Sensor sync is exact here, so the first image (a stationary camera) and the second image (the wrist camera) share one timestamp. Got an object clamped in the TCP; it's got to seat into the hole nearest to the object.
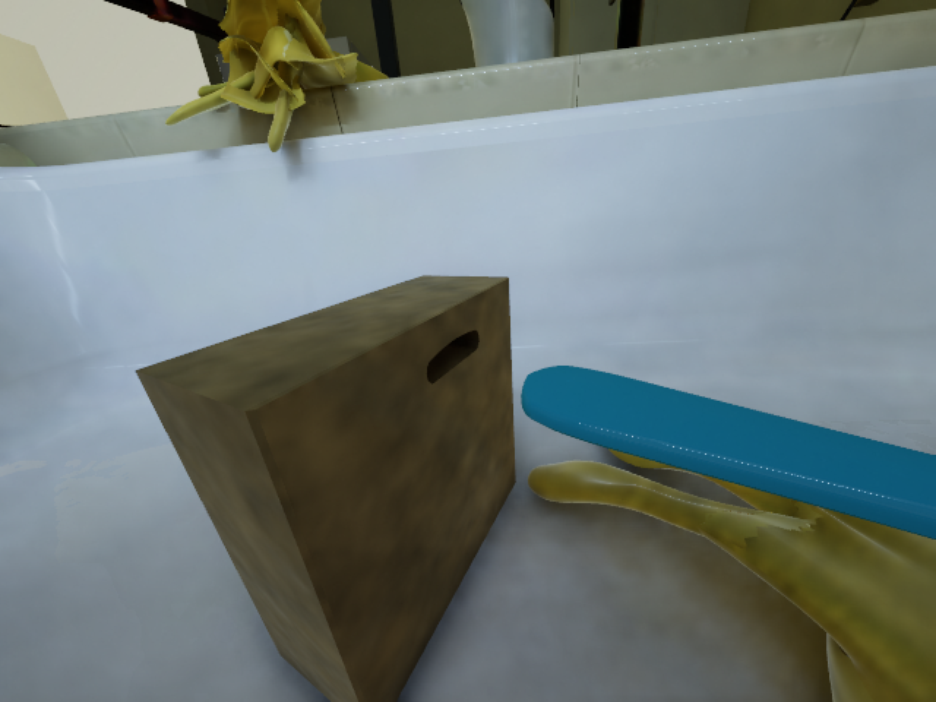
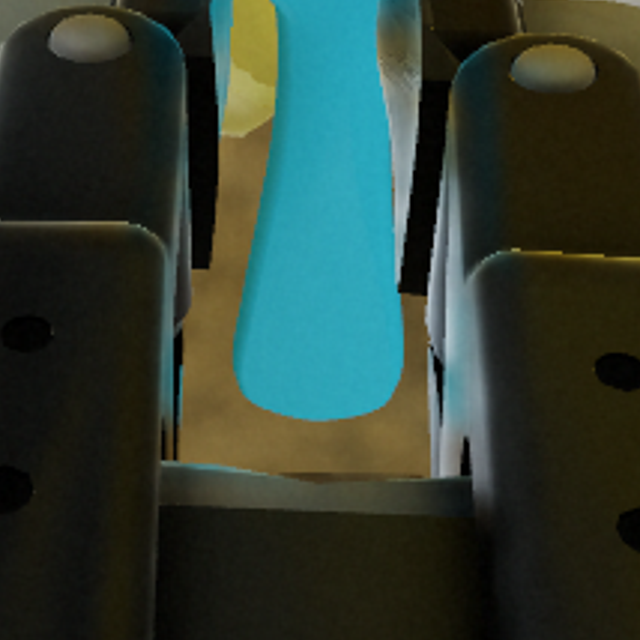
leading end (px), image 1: [528, 382]
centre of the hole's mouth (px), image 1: [455, 352]
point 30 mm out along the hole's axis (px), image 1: [582, 370]
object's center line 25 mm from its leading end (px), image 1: [644, 412]
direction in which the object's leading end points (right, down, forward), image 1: [-0.79, -0.17, 0.58]
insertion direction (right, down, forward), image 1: [-0.87, -0.12, 0.47]
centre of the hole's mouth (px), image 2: [348, 494]
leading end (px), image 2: [313, 406]
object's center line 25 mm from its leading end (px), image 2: [317, 333]
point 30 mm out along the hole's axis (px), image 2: [325, 417]
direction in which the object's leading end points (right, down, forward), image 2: [0.04, 0.59, 0.81]
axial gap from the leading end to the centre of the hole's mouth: 17.1 mm
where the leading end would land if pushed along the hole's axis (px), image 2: [327, 450]
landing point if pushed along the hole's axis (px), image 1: [465, 371]

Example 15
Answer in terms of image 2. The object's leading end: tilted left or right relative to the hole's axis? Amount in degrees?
8° left

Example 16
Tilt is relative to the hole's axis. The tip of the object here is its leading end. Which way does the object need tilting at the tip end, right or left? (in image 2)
Right

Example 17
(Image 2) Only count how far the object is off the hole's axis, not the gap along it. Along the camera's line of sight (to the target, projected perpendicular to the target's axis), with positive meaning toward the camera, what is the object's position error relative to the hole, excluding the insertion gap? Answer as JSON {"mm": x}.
{"mm": -7.7}

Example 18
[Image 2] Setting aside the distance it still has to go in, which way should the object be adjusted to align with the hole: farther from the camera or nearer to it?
Nearer

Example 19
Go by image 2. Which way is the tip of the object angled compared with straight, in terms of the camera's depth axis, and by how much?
Away from the camera, 2°

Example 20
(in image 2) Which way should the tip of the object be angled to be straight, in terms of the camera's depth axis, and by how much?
Toward the camera, 2°

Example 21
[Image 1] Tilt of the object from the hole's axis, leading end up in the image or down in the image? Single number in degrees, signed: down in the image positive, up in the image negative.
-4

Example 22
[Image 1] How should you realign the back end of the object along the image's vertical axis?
Tilt it up
